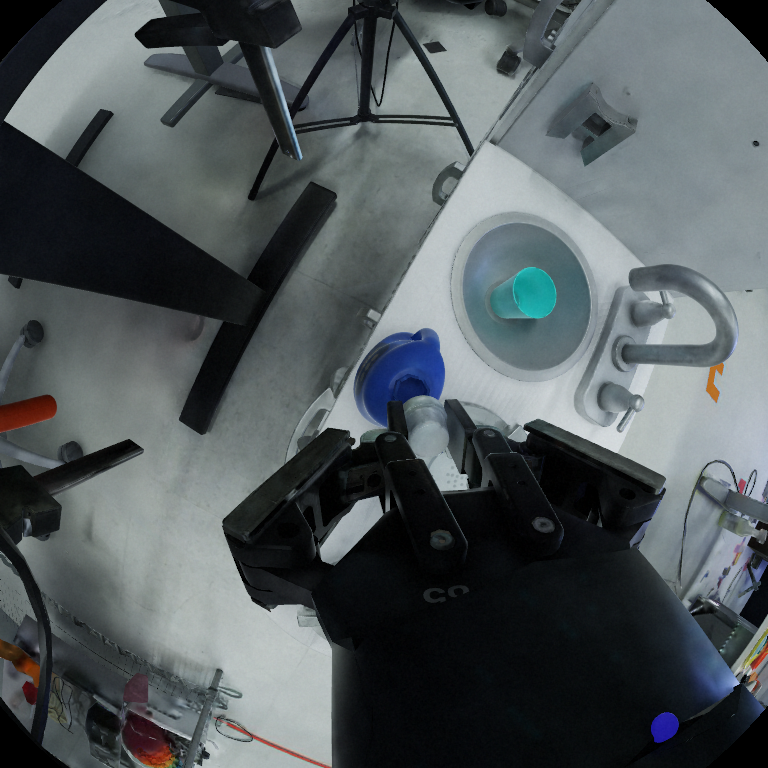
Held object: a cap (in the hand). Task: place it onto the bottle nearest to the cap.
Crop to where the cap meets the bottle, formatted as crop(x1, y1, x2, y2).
crop(360, 330, 500, 470)
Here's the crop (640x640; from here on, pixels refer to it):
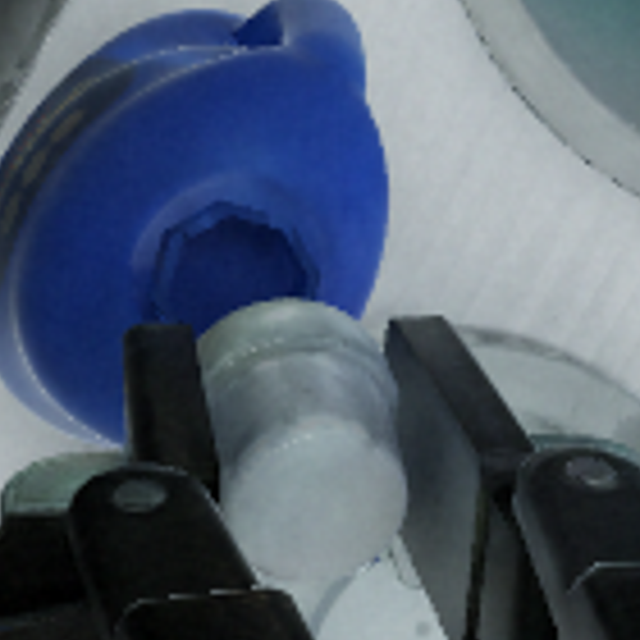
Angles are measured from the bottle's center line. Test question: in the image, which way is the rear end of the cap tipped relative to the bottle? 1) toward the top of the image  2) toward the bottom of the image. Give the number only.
2
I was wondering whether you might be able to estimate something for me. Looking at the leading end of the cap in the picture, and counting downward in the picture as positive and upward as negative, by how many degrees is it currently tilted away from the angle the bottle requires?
-18.7°
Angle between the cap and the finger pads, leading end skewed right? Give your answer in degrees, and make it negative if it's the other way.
-0.6
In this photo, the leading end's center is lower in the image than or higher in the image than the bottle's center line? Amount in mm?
Lower, 11.3 mm
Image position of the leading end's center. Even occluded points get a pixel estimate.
[280, 394]
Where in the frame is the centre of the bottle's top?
[238, 287]
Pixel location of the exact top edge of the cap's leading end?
[288, 295]
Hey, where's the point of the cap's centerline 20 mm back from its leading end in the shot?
[311, 491]
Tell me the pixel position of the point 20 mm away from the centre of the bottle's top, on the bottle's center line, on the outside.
[273, 310]
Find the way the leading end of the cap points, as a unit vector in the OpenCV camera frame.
[-0.06, -0.40, 0.91]
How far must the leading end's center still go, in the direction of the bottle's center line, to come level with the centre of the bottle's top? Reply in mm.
Can't tell exactly from nearly end-on: about 0 to 13 mm. A look from the side would settle it.
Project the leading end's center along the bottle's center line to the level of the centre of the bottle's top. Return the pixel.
[268, 383]
